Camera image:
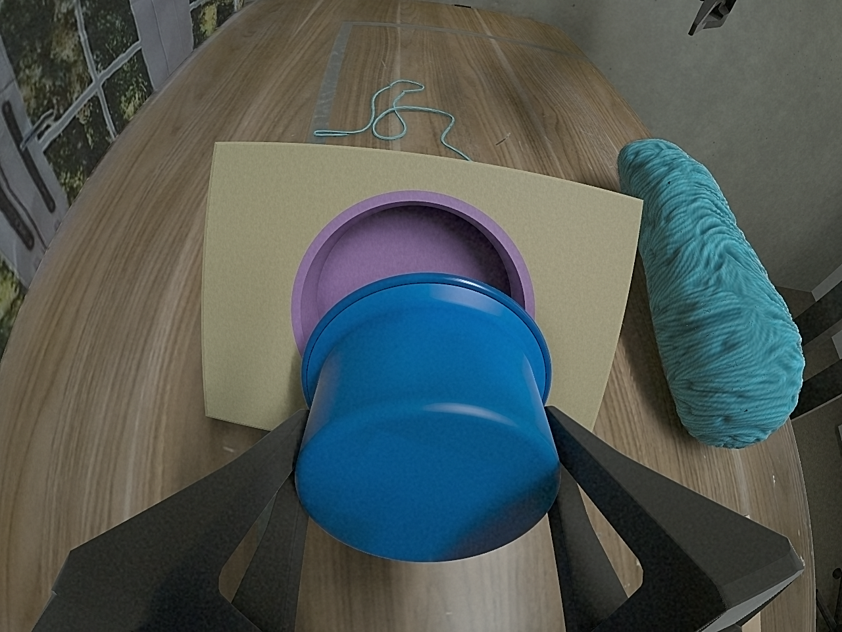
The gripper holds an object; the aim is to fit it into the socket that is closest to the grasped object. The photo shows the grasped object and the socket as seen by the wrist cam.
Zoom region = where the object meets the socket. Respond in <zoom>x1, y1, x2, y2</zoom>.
<zoom>140, 90, 640, 590</zoom>
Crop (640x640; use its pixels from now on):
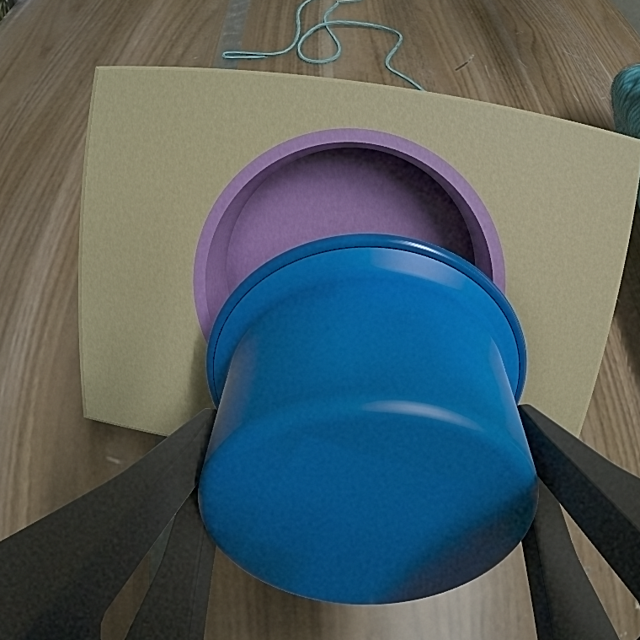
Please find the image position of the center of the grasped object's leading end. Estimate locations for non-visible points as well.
(366, 383)
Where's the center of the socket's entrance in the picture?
(348, 291)
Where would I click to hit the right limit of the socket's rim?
(492, 297)
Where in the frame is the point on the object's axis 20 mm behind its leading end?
(367, 438)
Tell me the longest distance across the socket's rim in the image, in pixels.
288
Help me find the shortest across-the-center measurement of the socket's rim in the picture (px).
280
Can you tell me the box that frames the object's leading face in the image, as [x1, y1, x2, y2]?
[207, 232, 524, 487]
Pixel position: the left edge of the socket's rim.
(205, 285)
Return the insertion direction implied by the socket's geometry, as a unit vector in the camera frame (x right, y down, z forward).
[0.01, -0.22, 0.98]
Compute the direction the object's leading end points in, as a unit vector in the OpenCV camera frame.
[0.00, -0.46, 0.89]
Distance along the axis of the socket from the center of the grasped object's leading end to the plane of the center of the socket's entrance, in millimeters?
Can't tell exactly from nearly end-on: about 7 to 23 mm. A look from the side would settle it.
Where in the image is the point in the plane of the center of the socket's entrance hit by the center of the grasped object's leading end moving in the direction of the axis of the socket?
(366, 356)
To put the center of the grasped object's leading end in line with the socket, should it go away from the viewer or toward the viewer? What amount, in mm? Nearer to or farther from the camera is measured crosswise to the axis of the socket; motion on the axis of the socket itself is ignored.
19 mm toward
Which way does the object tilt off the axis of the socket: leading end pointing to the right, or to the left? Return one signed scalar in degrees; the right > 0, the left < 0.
-1
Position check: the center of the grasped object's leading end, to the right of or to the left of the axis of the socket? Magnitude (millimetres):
6 mm right
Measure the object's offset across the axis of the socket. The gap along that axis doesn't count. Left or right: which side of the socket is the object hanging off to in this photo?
right
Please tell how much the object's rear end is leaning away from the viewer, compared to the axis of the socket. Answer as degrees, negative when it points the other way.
15
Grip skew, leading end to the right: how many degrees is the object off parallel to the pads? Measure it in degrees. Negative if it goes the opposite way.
0
